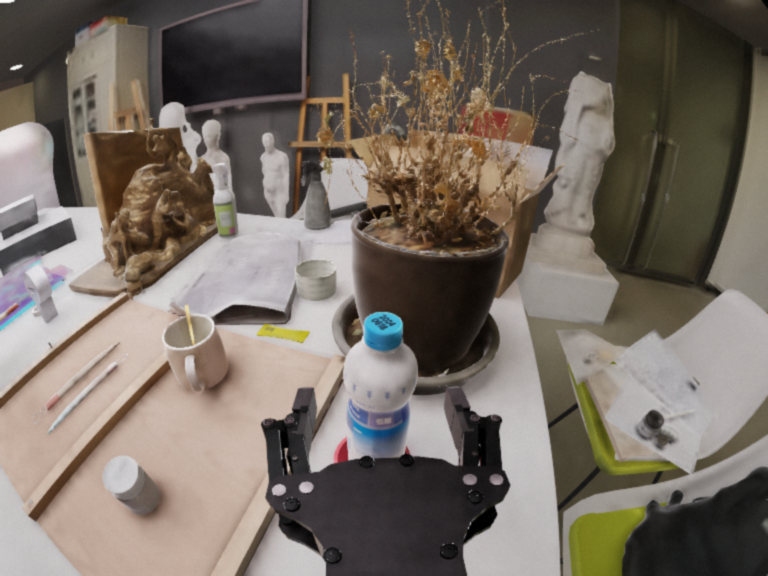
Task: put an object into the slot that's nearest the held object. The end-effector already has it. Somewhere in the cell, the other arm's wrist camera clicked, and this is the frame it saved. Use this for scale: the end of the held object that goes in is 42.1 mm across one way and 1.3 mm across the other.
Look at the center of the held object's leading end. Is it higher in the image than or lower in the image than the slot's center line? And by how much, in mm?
Can't tell exactly from this view: somewhere between 4.0 mm lower and 14.0 mm lower. I'd look again from closer, or from another side.

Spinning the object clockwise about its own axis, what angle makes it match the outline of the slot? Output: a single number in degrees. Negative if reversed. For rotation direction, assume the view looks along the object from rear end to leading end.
6
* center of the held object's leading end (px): (31,293)
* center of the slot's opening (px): (31,289)
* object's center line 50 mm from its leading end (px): (16,305)
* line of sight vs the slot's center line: 73°
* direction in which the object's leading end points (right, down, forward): [0.14, -0.51, 0.85]
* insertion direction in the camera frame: [0.14, -0.50, 0.85]

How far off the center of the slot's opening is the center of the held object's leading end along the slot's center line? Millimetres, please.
Can't tell exactly from this far: roughly 0 to 68 mm. A closer look would settle it.
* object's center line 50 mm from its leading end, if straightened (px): (16,305)
